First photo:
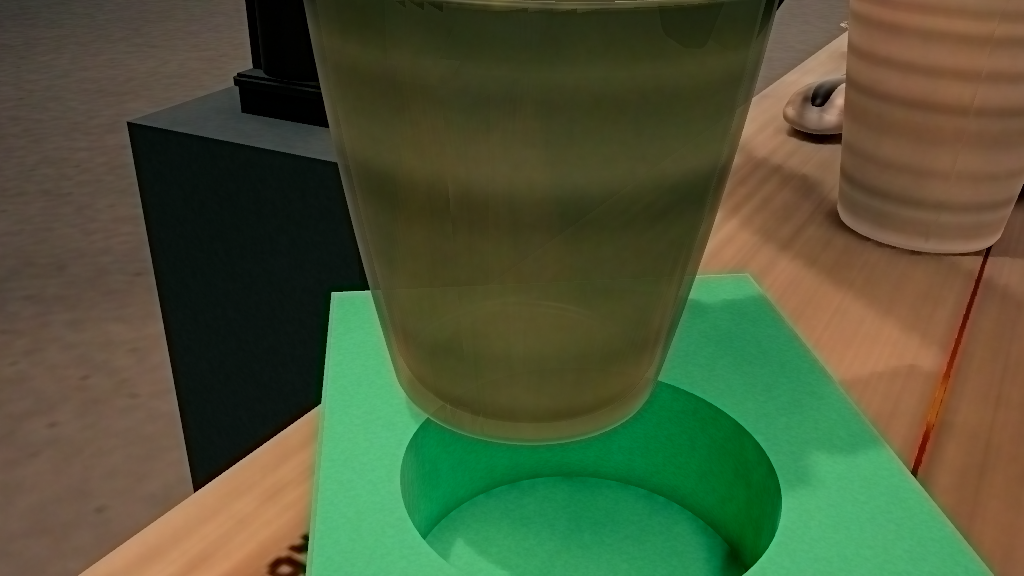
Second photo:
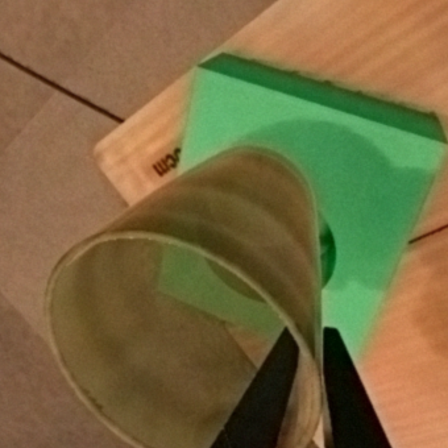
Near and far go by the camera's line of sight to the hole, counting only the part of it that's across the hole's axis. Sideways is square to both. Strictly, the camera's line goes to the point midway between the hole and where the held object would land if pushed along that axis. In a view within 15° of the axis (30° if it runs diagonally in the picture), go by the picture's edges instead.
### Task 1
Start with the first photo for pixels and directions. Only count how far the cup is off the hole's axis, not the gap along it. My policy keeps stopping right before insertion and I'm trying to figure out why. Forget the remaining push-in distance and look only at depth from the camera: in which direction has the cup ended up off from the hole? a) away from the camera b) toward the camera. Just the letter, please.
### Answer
a
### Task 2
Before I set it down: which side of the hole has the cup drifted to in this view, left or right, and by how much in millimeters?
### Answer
Left, 13.4 millimeters
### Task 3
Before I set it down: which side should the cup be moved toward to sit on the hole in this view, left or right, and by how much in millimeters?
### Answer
Right, 13.4 millimeters
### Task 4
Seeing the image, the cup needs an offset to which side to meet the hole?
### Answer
The right
